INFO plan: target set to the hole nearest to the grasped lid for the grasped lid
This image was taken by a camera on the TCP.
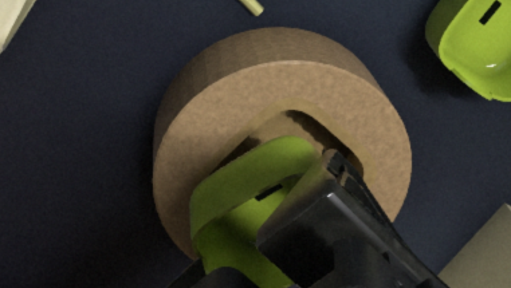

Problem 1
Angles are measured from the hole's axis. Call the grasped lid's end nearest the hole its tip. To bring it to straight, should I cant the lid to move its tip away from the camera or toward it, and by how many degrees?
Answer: Tip away from the camera, 12°
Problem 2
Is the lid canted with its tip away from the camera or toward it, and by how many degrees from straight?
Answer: Tip toward the camera, 12°
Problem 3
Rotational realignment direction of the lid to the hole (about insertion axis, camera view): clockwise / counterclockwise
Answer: counterclockwise
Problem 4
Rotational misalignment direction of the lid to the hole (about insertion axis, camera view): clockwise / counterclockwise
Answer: clockwise
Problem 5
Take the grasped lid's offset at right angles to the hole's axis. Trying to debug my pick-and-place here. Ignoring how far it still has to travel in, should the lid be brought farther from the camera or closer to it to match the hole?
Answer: Farther
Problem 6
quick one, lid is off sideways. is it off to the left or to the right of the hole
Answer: to the left
